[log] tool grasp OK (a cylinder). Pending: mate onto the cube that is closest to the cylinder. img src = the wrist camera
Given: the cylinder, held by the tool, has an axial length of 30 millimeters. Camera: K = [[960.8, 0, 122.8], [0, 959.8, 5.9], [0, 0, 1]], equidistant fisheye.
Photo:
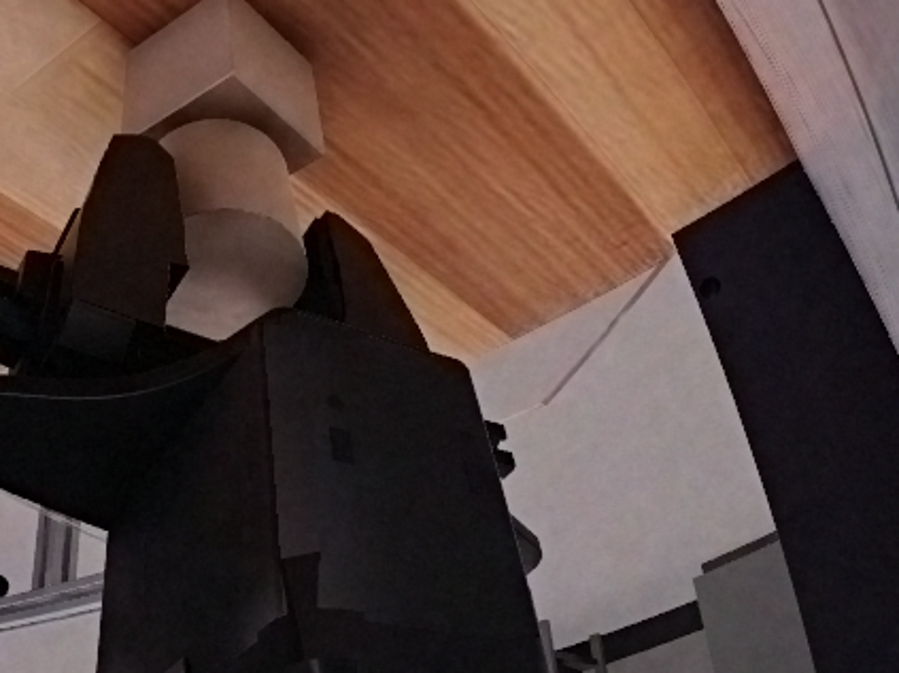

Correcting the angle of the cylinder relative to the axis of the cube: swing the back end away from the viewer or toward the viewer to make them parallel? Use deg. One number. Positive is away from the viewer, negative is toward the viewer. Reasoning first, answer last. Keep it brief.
If it were straight, the cylinder would be seen about 48° from end-on
It's seen about 33° from end-on
Its back end leans 48 - 33 = 15° toward the viewer, so its leading end points away from the viewer
Answer: 15
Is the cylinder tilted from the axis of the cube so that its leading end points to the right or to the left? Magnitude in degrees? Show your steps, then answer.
Leading end at [214, 182]
20 mm back along its center line: [219, 243]
If it were straight, that would be at [216, 263]
The difference has a component of 4.4 px to the right
At about 5.6 px/mm, that's 4.4 / 5.6 = 0.8 mm
Its back end leans asin(0.8 / 20) = 2° that way, so its leading end points to the left
Answer: left, 2 deg
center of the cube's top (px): [223, 152]
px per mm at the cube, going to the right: 5.0
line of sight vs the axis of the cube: 46 deg
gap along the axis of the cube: 6.5 mm
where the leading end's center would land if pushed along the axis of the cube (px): [213, 158]
